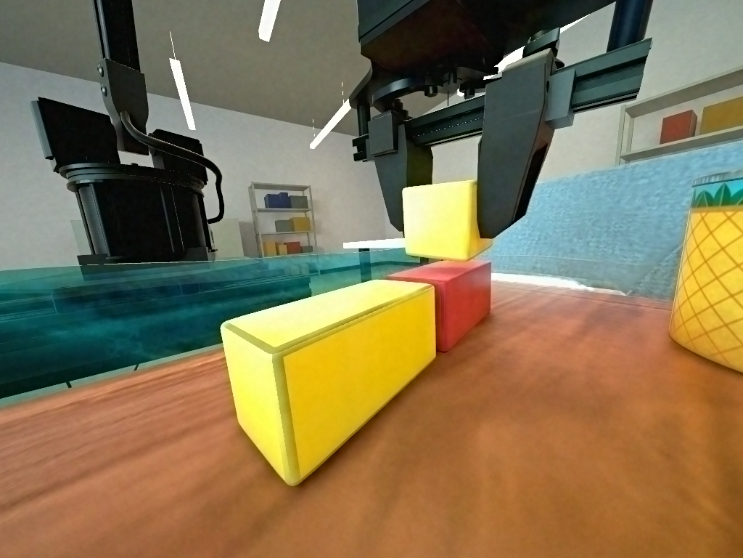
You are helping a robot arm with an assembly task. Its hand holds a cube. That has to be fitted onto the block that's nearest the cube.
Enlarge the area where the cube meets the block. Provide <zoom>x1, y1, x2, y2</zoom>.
<zoom>350, 80, 590, 320</zoom>
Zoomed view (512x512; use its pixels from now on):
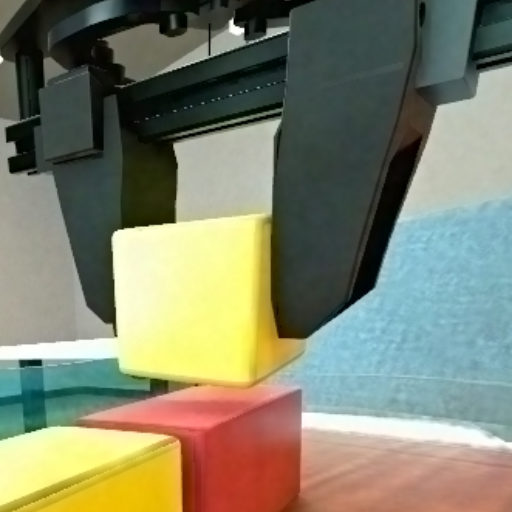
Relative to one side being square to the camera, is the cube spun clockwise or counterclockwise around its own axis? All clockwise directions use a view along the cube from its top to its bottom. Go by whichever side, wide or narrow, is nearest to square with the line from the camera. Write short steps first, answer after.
Across its bottom, its midline runs from [151, 359] to [283, 372]
Square to the camera, that would run from [141, 367] to [287, 364]
So it's rolled about 26° clockwise
Answer: clockwise
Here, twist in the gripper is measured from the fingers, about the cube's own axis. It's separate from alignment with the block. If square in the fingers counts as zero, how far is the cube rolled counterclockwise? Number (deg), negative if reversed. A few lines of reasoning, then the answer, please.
Across its bottom, its midline runs from [151, 359] to [283, 372]
Square in the fingers, that would run from [151, 360] to [283, 372]
So it's rolled about 1° clockwise
Answer: -1
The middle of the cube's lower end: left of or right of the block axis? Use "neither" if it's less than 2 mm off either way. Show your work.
Bottom at [211, 365], block at [200, 400]
Gap along the axis ≈ 8.5 mm
Pushed straight on, it lands at [211, 404]
Its miss has a component of 11.6 px right
Scale that way ≈ 4.63 px/mm
Offset = 11.6 / 4.63 = 2.5 mm
Answer: right
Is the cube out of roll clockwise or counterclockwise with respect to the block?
clockwise
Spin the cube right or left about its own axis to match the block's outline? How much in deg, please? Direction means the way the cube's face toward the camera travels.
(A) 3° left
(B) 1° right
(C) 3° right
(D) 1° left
C
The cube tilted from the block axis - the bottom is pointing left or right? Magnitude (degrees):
left, 1°
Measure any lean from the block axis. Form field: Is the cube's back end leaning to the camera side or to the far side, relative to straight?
The back end leans 10° to the camera side.
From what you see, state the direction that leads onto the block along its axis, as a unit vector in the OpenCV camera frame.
[0.07, 0.98, 0.17]
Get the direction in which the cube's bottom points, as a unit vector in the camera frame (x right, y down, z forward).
[0.10, 0.93, 0.35]
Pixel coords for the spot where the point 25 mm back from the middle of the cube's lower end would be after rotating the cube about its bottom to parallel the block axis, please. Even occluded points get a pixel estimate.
[210, 244]
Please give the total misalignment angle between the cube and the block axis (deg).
10°
